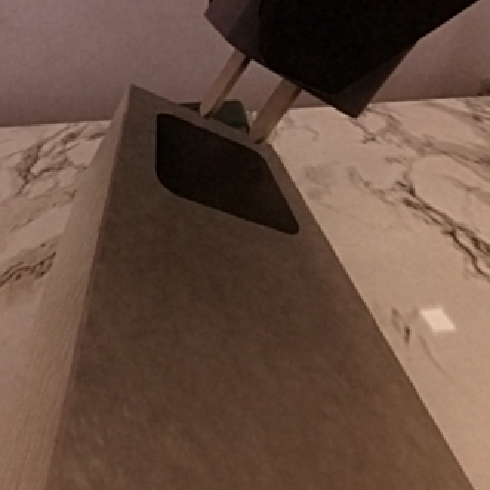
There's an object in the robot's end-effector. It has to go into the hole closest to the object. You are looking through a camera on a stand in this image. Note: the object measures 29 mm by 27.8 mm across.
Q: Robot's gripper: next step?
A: Swing the object's back end 3° left and 2° towards the camera, pivoting on its leading end. Turn it 3° clockwise, as seen from its back end. Shift the object 0.0031 m right and 0.0075 m away from the camera. Then push it straight in.

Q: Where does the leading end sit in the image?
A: (228, 127)

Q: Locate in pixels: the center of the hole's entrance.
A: (221, 166)

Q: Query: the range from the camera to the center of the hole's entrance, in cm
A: 8.2 cm

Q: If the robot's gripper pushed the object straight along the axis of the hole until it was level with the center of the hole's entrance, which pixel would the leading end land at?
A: (202, 171)
